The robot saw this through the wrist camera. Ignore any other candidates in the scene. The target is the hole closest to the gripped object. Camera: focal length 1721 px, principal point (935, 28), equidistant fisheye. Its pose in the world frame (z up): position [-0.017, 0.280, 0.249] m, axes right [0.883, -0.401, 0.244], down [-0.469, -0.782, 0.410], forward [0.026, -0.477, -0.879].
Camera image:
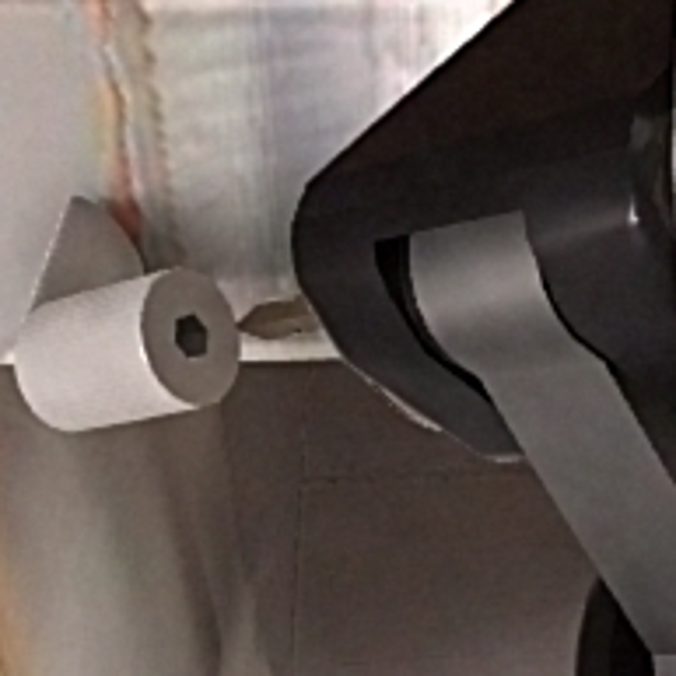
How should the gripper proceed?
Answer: Swing the gripped object's back end 7° away from the camera, pivoting on its leading end. Move the gripped object 8 mm towards the camera. Then slide it straight in.

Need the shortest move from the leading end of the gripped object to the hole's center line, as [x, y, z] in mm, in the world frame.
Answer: [-2.7, 4.7, 6.0]

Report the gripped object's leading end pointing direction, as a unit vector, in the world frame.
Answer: [-0.86, -0.06, -0.50]

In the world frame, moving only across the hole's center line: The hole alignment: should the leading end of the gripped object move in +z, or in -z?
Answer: +z

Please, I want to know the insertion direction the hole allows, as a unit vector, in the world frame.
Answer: [-0.91, 0.00, -0.41]
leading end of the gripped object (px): (239, 326)
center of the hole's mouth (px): (191, 336)
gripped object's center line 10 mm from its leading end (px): (278, 317)
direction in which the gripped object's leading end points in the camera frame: [-0.86, 0.25, 0.44]
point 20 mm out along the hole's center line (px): (280, 315)
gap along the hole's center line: 3 mm
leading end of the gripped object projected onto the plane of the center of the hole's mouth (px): (226, 329)
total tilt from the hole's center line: 7°
